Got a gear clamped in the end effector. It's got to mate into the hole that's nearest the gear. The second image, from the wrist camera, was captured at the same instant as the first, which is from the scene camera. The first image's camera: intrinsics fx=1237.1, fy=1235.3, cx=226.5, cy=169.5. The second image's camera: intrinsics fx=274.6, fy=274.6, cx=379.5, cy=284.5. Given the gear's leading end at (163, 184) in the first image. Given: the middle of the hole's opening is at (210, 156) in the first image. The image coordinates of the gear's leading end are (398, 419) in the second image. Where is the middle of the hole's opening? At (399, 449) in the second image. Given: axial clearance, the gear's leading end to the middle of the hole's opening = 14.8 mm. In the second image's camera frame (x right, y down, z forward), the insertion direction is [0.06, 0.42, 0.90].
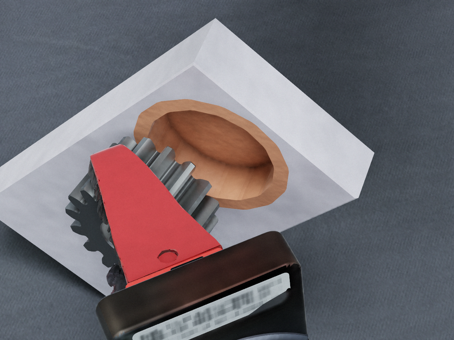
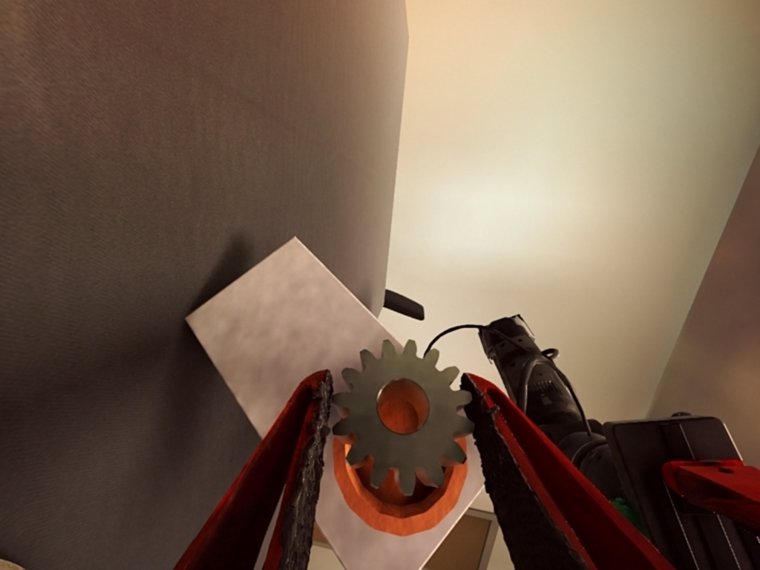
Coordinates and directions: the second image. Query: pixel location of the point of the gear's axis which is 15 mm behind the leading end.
(400, 411)
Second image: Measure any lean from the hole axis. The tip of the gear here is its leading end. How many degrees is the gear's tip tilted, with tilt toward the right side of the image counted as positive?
-4°
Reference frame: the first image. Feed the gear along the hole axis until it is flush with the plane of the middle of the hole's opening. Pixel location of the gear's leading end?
(179, 151)
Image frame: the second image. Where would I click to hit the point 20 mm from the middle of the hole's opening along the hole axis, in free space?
(399, 456)
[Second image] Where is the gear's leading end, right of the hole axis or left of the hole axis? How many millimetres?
0.1 mm left
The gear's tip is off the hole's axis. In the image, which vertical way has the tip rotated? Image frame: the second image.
Down
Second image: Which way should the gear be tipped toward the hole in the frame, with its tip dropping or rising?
rising
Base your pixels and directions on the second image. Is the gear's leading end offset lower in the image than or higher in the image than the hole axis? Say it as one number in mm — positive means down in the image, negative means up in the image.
-10.9
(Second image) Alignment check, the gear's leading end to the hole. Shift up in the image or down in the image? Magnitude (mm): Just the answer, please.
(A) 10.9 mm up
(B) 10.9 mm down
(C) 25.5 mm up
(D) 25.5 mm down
B
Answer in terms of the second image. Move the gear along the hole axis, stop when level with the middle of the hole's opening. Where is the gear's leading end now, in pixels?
(398, 419)
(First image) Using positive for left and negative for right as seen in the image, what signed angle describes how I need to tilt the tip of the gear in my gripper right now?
10°
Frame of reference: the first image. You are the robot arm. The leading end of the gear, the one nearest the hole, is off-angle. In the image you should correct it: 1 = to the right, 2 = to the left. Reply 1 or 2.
2
